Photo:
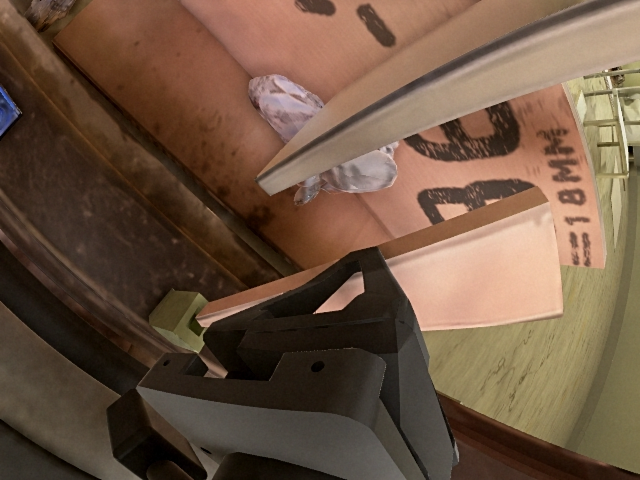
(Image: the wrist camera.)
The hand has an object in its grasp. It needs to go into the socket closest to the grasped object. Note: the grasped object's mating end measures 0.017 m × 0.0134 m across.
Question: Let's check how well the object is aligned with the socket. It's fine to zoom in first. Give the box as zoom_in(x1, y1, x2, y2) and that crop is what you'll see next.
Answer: zoom_in(150, 270, 250, 370)
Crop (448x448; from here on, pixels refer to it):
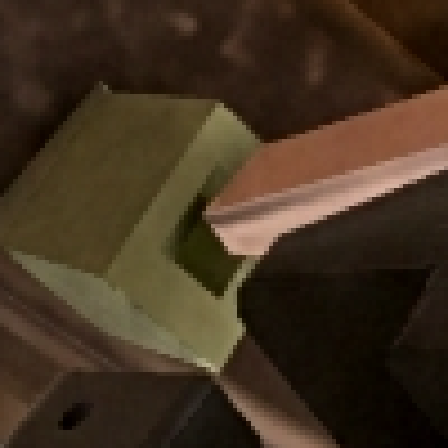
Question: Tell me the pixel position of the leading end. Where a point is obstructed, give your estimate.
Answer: [245, 199]
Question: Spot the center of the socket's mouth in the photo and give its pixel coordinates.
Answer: [218, 231]
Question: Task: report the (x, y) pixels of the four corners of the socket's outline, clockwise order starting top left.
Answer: [217, 161], [273, 213], [219, 300], [159, 250]
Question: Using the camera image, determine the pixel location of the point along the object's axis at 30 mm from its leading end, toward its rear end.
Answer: [370, 186]
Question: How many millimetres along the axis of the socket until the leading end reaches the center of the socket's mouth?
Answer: 5 mm
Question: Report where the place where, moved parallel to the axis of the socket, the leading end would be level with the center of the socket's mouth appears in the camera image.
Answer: [228, 197]
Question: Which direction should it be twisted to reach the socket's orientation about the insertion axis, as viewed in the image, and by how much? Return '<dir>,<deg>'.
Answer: counterclockwise,14
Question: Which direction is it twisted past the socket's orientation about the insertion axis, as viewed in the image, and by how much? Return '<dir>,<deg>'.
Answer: clockwise,14
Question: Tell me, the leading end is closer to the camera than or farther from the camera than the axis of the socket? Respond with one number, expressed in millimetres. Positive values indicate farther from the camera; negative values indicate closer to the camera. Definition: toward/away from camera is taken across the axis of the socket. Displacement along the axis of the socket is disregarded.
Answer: +1
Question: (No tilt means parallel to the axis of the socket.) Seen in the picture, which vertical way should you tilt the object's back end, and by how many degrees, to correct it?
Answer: Down, 9°
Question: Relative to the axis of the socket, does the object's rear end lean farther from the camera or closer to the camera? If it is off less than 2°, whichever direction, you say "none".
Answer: farther
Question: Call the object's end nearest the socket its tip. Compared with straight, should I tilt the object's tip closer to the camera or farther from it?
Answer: Farther from the camera.
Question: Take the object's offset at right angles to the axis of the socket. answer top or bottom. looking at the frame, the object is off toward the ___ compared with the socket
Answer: top
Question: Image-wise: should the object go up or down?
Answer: Down
